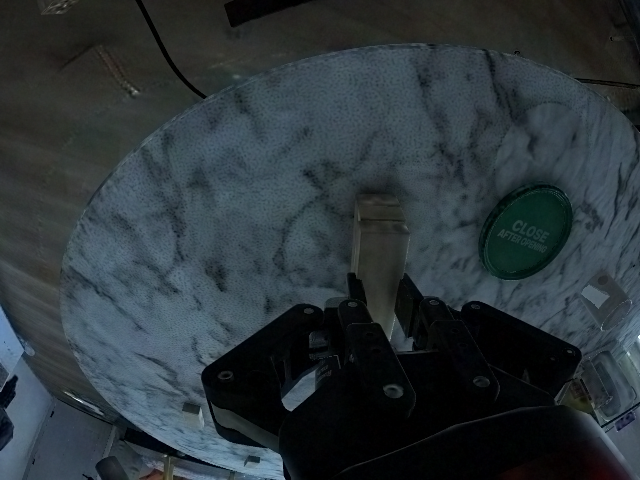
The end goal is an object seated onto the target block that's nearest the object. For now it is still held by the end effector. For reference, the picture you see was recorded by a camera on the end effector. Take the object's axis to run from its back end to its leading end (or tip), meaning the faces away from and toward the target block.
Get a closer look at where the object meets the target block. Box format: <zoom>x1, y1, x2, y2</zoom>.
<zoom>230, 160, 450, 380</zoom>
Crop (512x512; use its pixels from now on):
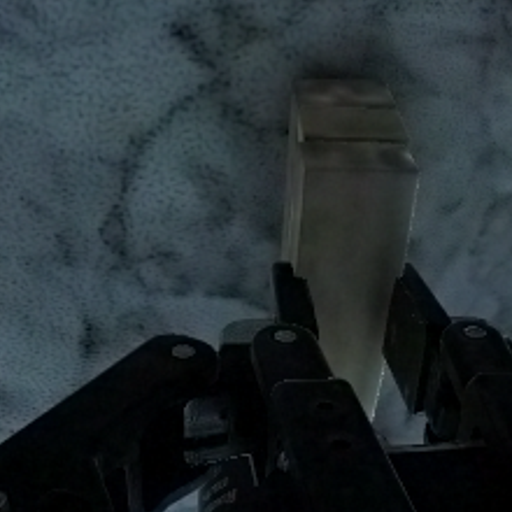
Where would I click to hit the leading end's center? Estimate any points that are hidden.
x=335, y=280
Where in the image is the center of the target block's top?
x=341, y=264
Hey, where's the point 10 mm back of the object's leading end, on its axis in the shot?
x=341, y=303
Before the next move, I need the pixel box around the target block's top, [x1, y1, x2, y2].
[282, 136, 413, 363]
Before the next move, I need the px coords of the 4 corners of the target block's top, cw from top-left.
x=302, y=136, x=413, y=137, x=369, y=361, x=282, y=363
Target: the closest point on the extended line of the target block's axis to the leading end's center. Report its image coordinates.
x=344, y=278
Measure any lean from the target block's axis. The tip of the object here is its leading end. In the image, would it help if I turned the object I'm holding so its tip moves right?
Yes
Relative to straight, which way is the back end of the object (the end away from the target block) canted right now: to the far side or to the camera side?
Camera side
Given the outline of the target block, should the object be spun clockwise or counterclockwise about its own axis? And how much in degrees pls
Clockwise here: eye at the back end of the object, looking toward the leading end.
counterclockwise, 1°
